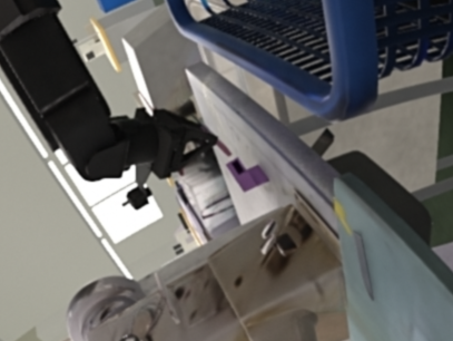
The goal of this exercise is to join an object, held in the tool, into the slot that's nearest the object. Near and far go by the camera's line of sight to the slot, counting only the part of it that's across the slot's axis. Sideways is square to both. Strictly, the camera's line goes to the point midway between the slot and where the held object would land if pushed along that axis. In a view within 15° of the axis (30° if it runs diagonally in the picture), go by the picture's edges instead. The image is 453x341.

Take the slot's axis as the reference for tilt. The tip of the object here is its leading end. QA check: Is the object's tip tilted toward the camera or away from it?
The tip is tilted 2.4° away from the camera.
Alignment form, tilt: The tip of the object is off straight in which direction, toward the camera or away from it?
The tip is off straight by 2.4° away from the camera.
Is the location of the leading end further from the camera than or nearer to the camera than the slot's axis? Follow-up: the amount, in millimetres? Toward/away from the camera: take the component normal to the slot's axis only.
Unclear from this view: probably between 3 mm nearer and 9 mm further. A closer look or another angle would help.
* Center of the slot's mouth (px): (237, 167)
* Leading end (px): (228, 153)
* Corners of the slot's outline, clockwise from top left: (231, 163), (237, 160), (244, 170), (238, 173)
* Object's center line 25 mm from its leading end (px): (220, 144)
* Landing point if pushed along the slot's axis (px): (237, 166)
